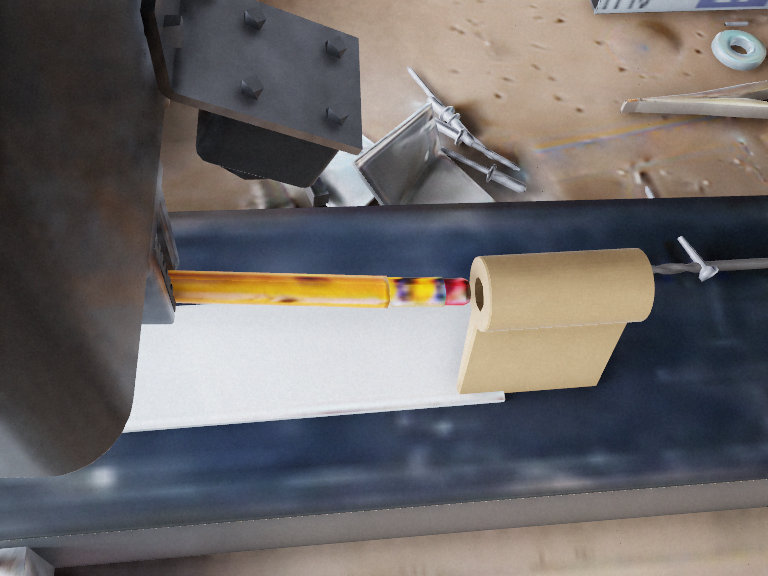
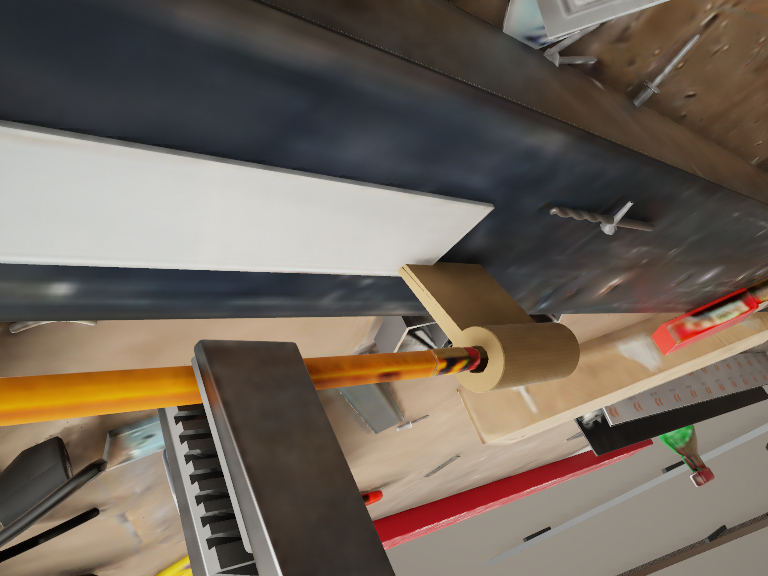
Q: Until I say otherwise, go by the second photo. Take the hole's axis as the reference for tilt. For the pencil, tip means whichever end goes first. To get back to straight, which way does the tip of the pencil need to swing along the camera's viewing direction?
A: Toward the camera
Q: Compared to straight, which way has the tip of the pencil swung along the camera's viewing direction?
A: Away from the camera
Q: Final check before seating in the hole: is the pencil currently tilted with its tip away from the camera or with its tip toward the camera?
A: It is tilted with its tip 4° away from the camera.
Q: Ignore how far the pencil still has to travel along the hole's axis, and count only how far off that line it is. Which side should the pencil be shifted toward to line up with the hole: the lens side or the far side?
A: the far side
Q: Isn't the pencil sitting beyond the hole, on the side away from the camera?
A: No
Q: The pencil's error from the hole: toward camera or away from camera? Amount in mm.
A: Toward camera, 0.8 mm.
